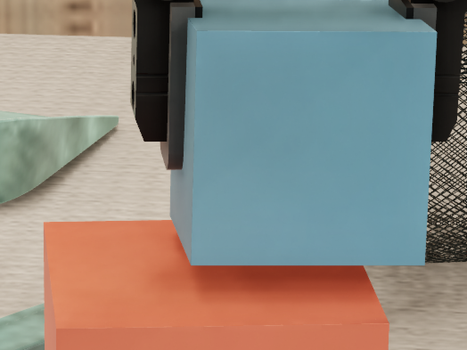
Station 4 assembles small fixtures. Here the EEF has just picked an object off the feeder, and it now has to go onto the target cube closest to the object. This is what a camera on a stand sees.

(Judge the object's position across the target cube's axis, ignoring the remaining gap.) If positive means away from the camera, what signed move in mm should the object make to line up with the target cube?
-4.3 mm
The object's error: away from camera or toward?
Away from the camera.
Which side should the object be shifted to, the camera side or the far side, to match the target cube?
The camera side, 4.3 mm.
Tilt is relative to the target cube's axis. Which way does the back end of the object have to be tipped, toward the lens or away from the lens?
Toward the lens
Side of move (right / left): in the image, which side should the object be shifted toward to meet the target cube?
Left
